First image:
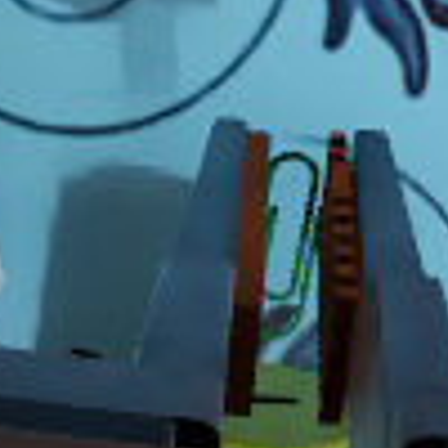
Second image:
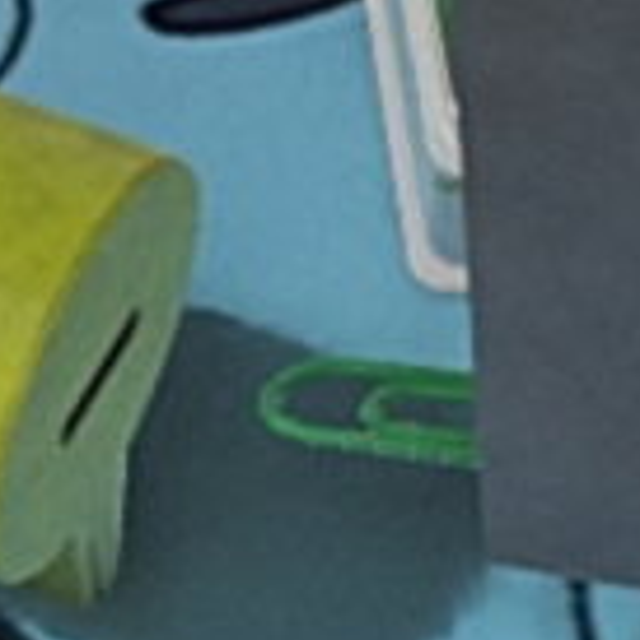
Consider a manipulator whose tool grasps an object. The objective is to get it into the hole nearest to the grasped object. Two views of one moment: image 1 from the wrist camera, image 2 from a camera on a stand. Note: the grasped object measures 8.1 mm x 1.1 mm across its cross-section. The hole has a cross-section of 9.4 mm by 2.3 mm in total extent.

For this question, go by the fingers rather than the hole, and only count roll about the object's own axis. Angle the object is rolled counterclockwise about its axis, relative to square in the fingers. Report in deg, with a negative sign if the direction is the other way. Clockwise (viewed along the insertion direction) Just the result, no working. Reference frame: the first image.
-2
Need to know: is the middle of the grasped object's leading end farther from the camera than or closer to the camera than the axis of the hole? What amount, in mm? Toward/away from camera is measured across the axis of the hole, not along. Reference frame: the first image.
3.1 mm closer
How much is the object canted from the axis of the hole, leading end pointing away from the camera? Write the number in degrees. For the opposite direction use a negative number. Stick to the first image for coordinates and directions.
18
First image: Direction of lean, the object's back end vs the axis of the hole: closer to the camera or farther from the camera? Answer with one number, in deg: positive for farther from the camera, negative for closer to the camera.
-18
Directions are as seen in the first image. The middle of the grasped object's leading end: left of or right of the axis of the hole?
left
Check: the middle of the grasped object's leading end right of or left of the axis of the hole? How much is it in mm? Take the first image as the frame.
0.8 mm left
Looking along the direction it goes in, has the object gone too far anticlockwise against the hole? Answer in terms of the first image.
No
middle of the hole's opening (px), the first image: (261, 400)
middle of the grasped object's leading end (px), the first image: (266, 339)
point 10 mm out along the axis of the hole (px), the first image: (273, 332)
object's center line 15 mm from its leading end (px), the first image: (284, 248)
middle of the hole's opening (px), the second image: (100, 376)
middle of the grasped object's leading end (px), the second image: (262, 391)
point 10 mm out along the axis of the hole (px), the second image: (246, 436)
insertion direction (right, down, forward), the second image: [-0.85, -0.38, 0.36]
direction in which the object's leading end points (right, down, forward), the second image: [-0.82, -0.14, 0.56]
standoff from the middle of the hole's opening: 10.1 mm
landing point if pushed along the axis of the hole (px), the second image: (113, 331)
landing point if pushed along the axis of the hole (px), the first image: (253, 407)
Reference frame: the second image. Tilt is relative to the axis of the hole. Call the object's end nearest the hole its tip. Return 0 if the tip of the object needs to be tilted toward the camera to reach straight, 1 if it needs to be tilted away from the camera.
0
